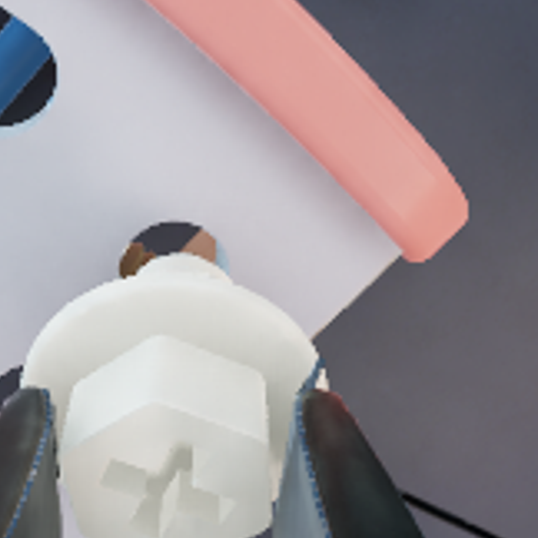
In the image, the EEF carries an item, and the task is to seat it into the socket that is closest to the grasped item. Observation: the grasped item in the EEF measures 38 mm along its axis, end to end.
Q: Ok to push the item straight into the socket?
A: Not yet. Swing the item's rear end 11.5° right and 5.6° towards the camera, pivoting on its leading end. Then guide it straight in.
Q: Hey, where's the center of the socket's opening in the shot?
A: [173, 273]
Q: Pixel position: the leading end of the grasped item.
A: [179, 292]
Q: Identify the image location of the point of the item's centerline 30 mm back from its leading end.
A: [167, 438]
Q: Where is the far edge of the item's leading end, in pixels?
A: [193, 331]
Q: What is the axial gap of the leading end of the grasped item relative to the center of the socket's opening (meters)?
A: 0.0063 m
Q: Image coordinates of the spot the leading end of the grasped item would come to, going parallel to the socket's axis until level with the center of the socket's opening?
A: [174, 276]
